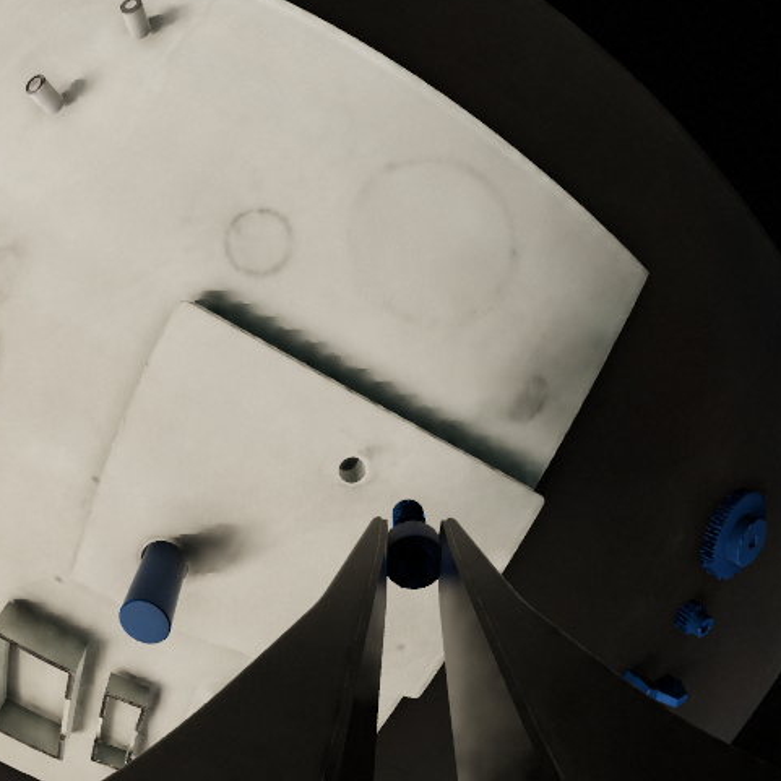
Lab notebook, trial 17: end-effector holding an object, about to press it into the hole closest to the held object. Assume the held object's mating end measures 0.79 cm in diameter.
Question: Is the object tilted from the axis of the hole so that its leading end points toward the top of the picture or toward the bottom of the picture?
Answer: down
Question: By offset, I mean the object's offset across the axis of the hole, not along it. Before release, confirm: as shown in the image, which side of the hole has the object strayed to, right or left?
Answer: Right
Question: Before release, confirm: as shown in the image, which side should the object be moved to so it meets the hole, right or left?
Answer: Left
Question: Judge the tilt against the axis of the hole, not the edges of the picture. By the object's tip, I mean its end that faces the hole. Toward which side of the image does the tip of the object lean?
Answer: Right
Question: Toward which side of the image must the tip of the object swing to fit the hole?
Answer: Left
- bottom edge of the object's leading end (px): (408,527)
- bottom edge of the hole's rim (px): (353,483)
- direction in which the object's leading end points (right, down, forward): [-0.13, -0.19, 0.97]
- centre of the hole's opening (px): (352,470)
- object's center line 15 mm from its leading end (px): (411,537)
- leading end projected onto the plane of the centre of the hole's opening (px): (373,465)
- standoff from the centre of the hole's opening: 41 mm
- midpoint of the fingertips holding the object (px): (410,529)
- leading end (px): (407,513)
